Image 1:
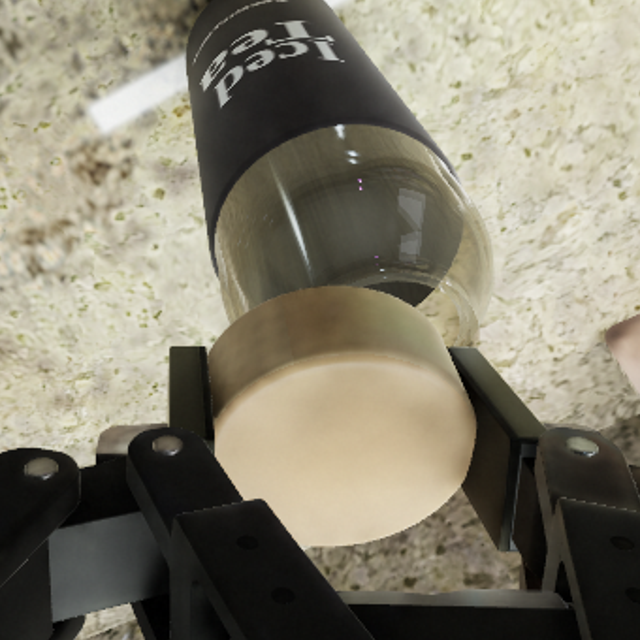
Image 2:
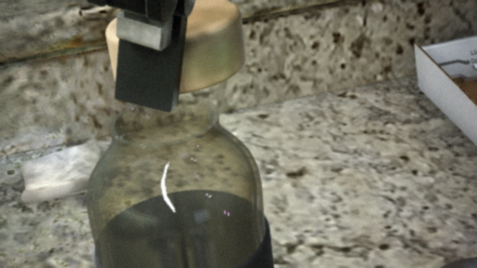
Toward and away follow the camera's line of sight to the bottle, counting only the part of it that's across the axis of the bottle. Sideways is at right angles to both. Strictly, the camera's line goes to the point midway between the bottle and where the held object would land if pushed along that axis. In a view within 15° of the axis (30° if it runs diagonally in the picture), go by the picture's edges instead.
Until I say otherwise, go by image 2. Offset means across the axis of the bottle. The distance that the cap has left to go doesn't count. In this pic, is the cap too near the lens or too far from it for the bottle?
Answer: Too far
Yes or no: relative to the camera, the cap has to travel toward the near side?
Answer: Yes
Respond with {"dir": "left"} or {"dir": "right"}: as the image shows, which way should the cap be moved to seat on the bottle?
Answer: {"dir": "left"}
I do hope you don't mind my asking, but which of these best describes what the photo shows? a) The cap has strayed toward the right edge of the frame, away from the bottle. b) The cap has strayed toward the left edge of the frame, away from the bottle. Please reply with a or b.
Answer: a
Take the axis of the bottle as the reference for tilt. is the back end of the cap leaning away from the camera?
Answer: yes
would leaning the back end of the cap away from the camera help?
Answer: no
